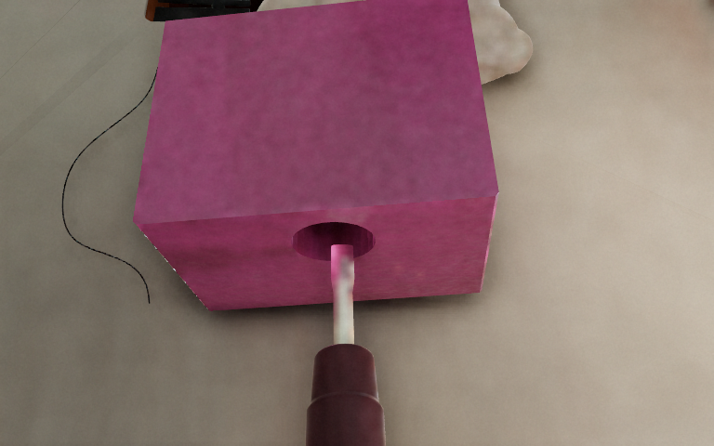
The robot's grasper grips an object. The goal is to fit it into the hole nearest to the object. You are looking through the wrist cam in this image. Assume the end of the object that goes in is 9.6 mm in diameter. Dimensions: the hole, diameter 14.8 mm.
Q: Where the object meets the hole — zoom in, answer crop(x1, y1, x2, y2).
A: crop(210, 150, 470, 410)
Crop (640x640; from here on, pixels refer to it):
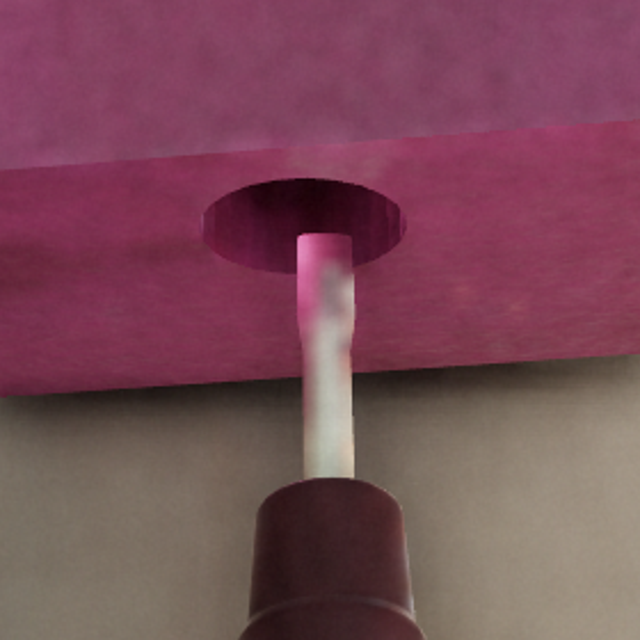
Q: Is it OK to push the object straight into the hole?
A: No. Tilt the object's back end 12° further from the camera, pivoting on its leading end. Then guide it straight in.
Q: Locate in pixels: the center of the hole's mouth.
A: (303, 228)
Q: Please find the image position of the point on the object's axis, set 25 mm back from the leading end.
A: (330, 554)
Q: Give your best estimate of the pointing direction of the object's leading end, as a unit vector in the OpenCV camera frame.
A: [-0.03, -0.75, 0.66]
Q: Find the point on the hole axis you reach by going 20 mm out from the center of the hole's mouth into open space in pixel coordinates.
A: (306, 501)
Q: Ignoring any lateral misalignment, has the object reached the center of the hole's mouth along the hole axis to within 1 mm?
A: Yes
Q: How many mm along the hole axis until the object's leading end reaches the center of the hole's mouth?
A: 1 mm
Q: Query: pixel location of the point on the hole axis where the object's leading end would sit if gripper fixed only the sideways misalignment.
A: (303, 235)
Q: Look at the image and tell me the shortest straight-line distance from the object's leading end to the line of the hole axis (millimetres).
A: 2 mm
